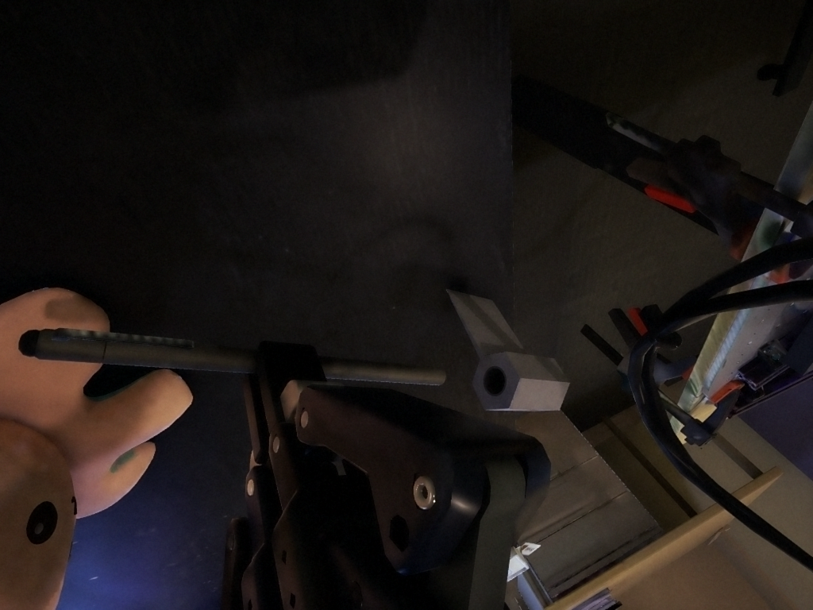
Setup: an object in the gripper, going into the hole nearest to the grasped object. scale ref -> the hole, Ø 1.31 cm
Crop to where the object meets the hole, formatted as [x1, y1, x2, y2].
[330, 320, 520, 510]
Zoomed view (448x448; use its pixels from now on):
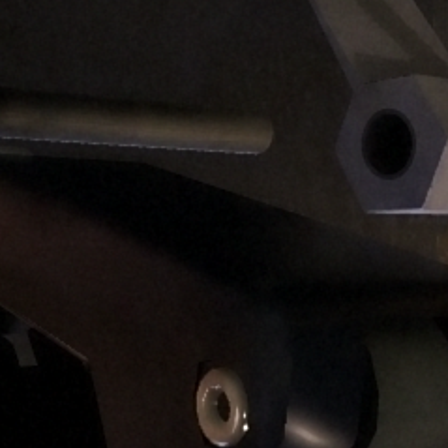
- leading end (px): x=260, y=132
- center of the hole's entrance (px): x=387, y=143
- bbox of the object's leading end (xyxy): [246, 111, 274, 154]
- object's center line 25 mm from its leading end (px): x=162, y=124
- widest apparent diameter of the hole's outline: 61 px
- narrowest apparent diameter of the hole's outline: 47 px
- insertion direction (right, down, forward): [0.78, 0.16, 0.60]
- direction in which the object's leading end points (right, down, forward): [0.79, 0.16, 0.60]
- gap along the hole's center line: 31.2 mm
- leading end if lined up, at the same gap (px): x=283, y=135
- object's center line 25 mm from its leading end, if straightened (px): x=162, y=124
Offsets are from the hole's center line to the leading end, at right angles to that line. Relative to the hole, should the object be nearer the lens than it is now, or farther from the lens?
Nearer
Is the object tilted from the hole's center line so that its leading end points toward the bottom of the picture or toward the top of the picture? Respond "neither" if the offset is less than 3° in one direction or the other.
neither
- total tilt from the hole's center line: 0°
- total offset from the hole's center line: 6.8 mm
